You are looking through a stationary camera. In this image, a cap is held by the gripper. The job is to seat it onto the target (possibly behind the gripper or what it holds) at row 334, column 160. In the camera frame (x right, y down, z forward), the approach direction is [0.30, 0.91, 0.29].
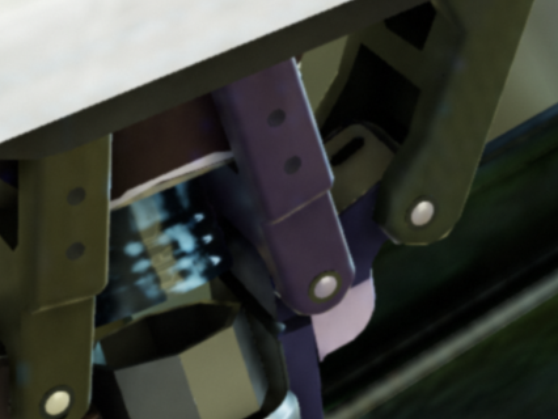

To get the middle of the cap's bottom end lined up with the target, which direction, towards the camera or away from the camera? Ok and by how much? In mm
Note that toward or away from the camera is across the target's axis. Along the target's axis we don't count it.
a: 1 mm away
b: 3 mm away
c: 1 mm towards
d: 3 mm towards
d
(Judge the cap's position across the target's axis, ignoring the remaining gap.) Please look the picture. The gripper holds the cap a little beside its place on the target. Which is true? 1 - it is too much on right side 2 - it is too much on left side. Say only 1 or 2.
2
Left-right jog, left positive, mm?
-2 mm
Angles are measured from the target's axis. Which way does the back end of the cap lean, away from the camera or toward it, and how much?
Away from the camera, 9.6 degrees.
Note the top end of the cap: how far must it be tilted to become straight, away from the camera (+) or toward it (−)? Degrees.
-9.6°
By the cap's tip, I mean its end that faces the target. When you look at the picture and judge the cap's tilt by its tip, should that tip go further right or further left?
The tip should go further left.
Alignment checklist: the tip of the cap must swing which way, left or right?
left
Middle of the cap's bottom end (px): (137,301)
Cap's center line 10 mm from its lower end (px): (113,241)
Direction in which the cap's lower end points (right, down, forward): [0.36, 0.93, 0.12]
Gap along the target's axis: 5 mm
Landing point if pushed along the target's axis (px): (148,332)
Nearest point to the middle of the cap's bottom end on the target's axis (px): (149,302)
